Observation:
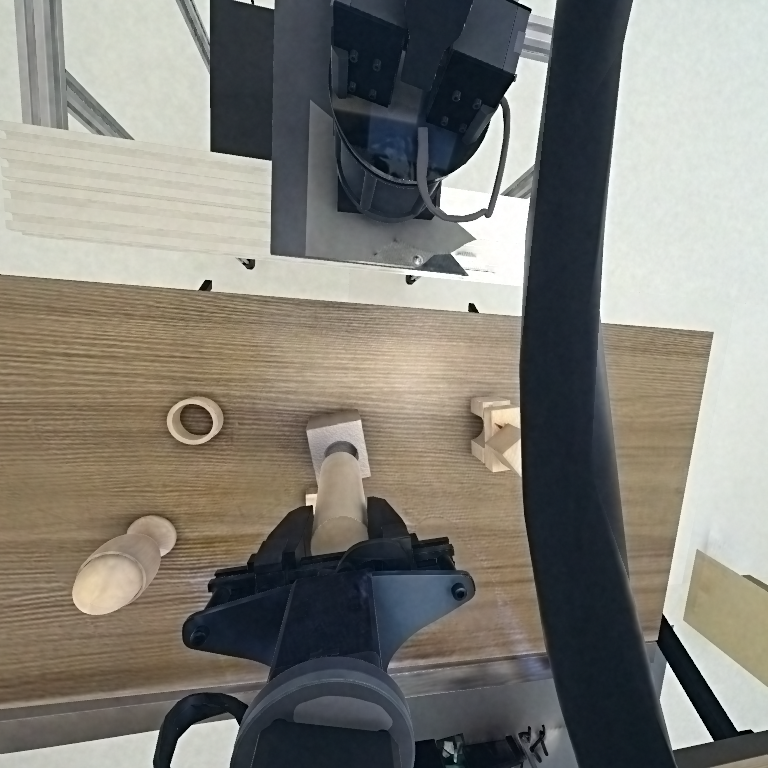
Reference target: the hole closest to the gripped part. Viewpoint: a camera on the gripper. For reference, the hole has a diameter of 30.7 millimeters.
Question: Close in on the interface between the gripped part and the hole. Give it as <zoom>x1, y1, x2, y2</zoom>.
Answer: <zoom>230, 410, 410, 590</zoom>
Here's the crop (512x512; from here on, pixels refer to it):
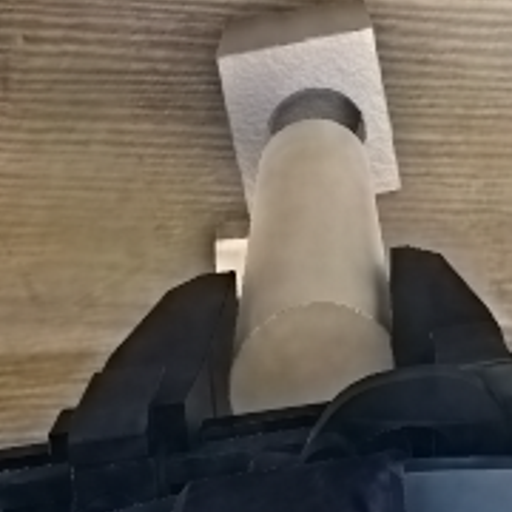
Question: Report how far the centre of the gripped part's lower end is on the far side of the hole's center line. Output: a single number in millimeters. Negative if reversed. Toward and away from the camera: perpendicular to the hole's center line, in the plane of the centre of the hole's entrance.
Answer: -2.4
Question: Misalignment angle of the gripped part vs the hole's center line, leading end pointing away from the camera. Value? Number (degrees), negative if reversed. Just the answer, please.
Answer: 0
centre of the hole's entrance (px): [316, 135]
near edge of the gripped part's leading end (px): [310, 118]
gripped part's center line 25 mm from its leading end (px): [314, 213]
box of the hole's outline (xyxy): [265, 87, 365, 183]
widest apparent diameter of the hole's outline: 102 px
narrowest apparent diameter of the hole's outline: 95 px
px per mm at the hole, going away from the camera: 3.1
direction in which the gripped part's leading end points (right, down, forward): [-0.14, -0.14, 0.98]
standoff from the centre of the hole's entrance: 33.4 mm
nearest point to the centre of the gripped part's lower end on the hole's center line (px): [319, 179]
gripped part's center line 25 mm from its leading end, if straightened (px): [316, 212]
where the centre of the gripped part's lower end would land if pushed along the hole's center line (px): [311, 128]
